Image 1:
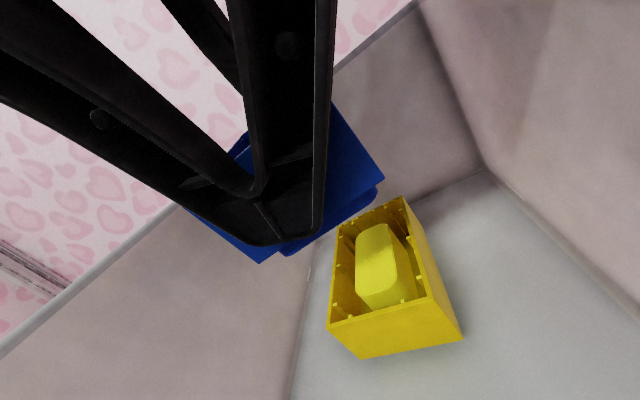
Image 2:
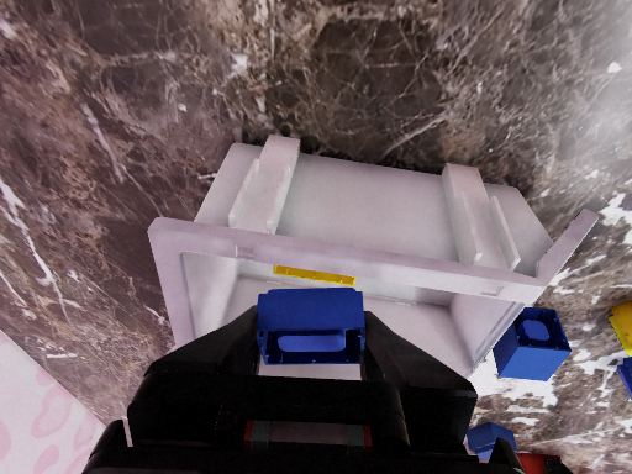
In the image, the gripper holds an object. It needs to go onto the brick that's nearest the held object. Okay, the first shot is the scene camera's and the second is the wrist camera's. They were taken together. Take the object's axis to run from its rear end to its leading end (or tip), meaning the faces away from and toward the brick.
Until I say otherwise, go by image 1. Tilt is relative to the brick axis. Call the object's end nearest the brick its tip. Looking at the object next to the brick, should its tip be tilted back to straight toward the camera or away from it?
Its tip should be tilted back toward the camera.
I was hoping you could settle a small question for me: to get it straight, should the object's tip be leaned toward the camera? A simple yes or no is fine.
Yes
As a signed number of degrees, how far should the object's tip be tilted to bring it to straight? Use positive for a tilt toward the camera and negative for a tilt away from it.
+4°
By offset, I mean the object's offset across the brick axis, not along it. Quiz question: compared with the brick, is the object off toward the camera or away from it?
Toward it
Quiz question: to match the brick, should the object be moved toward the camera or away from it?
Away from it
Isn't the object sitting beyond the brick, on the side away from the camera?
No
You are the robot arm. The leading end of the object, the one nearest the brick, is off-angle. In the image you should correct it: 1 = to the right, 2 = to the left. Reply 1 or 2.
2
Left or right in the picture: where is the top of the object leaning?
Left
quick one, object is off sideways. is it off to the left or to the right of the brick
to the right
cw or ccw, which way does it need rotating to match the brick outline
cw
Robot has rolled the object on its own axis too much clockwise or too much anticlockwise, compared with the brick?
anticlockwise
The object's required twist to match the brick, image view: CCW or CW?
CW
